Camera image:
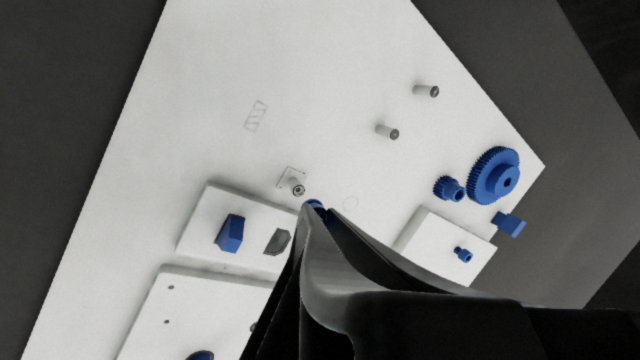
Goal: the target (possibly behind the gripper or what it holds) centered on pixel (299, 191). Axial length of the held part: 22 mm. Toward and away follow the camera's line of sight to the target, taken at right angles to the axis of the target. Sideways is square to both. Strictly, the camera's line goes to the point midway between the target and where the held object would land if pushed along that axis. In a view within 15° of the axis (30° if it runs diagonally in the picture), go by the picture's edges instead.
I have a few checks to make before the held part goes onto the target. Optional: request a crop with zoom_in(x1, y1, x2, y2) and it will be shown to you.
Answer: zoom_in(270, 150, 370, 250)
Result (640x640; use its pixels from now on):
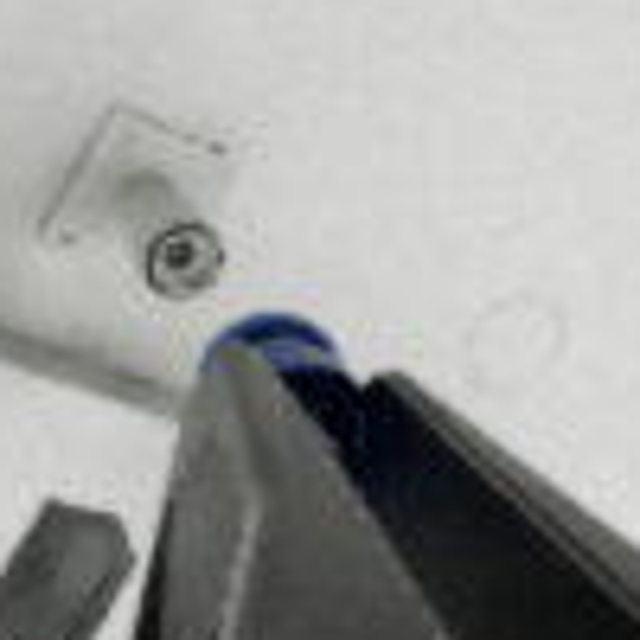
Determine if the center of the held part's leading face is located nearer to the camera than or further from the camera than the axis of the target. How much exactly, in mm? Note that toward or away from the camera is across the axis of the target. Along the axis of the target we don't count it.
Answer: Further, 6.6 mm
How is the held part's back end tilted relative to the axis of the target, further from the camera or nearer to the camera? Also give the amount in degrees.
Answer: Nearer, 13 degrees
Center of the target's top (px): [186, 263]
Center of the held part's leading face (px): [268, 380]
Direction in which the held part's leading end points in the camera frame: [-0.25, -0.22, 0.94]
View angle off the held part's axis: 23 degrees
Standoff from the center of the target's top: 15.6 mm
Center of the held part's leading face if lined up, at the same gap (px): [235, 333]
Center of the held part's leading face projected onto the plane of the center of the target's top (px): [216, 308]
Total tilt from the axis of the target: 13 degrees
